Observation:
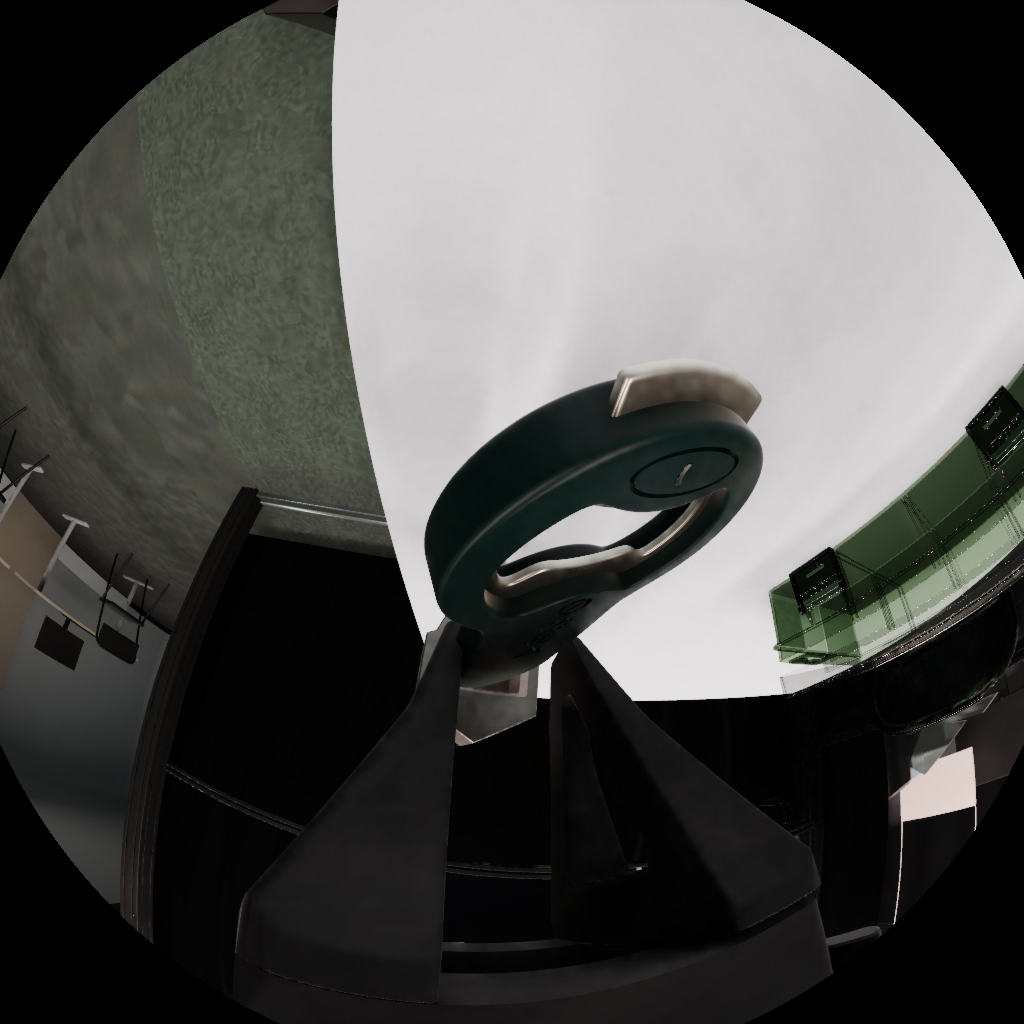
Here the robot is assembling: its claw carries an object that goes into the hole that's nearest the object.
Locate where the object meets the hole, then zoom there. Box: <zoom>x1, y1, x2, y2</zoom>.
<zoom>340, 480, 660, 800</zoom>
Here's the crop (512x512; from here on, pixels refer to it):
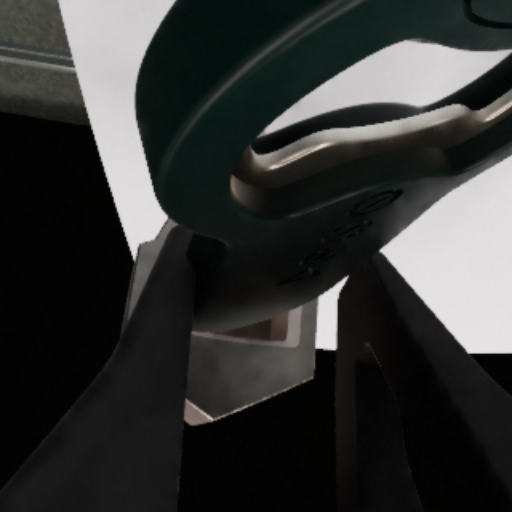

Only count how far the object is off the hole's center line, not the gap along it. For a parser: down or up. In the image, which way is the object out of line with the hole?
down

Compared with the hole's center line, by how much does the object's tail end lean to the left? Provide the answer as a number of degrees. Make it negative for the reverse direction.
1

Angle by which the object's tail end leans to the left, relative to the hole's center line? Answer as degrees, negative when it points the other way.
1

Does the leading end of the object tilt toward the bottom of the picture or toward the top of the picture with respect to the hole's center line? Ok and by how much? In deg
down, 1°

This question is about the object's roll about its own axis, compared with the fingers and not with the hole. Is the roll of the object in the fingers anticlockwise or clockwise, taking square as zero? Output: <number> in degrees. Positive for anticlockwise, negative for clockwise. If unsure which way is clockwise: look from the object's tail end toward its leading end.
22

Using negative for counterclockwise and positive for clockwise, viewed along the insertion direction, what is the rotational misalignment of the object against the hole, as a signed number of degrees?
-24°

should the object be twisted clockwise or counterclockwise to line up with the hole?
clockwise

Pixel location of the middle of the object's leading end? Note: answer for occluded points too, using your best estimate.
[238, 303]

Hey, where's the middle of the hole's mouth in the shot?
[225, 312]

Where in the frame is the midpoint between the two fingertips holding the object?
[271, 264]

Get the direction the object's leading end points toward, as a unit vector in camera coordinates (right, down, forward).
[-0.26, 0.60, 0.76]

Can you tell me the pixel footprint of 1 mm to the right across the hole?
4.8

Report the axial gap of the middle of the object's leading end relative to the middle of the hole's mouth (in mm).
15.0 mm

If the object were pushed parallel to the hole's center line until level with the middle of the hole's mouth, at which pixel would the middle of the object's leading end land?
[222, 320]

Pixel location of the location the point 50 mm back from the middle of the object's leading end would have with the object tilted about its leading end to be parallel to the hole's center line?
[337, 200]
